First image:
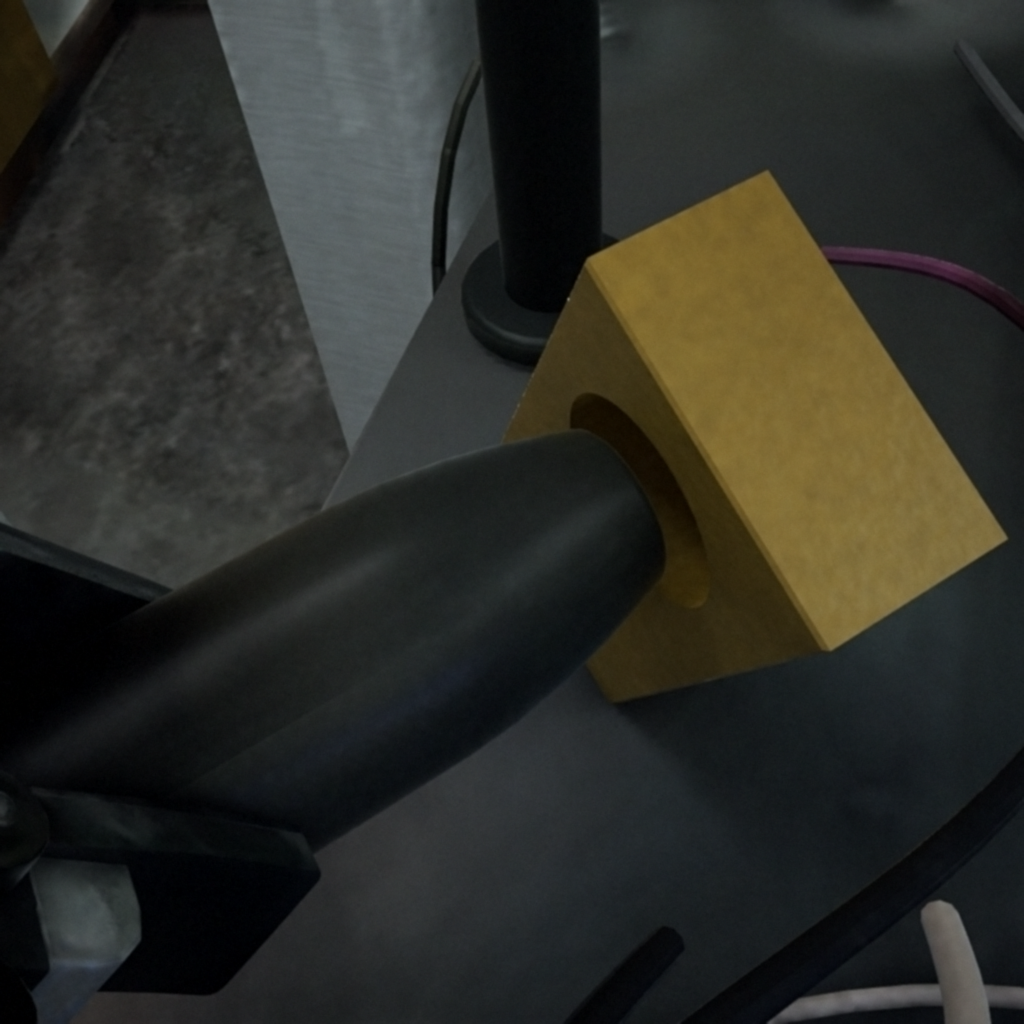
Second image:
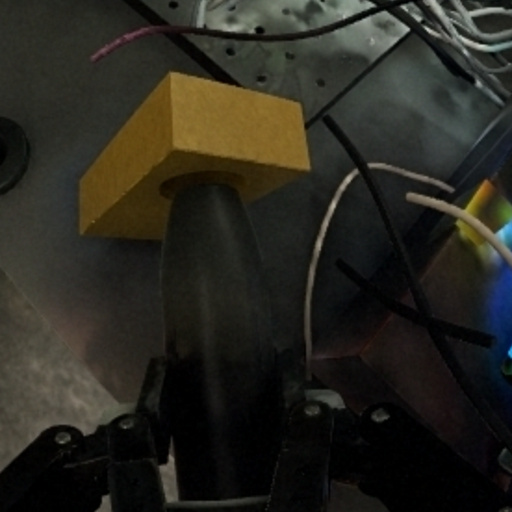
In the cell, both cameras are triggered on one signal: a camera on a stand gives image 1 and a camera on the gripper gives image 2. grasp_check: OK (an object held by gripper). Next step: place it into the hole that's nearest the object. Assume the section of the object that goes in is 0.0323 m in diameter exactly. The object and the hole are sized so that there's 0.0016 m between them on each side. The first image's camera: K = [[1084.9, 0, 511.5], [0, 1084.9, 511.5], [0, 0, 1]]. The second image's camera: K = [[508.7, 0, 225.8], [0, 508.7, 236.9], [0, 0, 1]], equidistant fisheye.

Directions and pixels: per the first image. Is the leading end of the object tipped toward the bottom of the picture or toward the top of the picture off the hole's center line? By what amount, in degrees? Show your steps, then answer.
Leading end at [621, 501]
50 mm back along its center line: [314, 680]
If it were straight, that would be at [311, 674]
The difference has a component of 7.2 px toward the bottom of the picture
At about 7.5 px/mm, that's 7.2 / 7.5 = 1.0 mm
Its tail end leans asin(1.0 / 50) = 1° that way, so its leading end points toward the top of the picture
Answer: 1° up
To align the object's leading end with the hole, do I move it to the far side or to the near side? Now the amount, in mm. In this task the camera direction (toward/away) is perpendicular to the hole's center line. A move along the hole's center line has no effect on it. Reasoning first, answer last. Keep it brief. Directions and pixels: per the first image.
The first image: leading end at [621, 501], hole at [635, 501]
The second image: leading end at [205, 192], hole at [203, 187]
Let g be the gap along the axis, d the offset away from the first image's camera, and s the offset downward in the first image
s ≈ -1.1 mm
In the first image it looks 1.7 mm out along the axis: 0.94 g + 0.34 d = 1.7
In the second image it looks 0.4 mm across the axis (right is positive): -0.58 d + 0.82 s = 0.4
Solving: g = 2.6 mm, d = -2.2 mm
Answer: 2.2 mm to the far side
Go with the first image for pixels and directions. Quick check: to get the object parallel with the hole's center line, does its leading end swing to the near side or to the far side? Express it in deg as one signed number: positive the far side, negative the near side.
0
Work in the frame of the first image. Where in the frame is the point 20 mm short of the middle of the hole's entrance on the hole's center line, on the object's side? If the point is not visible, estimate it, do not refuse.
[519, 566]
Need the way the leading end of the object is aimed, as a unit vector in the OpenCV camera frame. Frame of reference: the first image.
[0.84, -0.48, 0.24]
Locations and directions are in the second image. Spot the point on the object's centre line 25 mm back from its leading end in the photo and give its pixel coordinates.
[211, 257]
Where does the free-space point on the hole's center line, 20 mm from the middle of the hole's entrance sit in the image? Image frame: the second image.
[207, 238]
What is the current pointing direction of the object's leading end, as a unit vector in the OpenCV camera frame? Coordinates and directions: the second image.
[-0.09, -0.97, 0.22]
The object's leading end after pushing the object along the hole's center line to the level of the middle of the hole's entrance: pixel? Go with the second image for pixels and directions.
[204, 185]
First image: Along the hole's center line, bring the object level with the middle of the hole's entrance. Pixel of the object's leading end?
[636, 492]
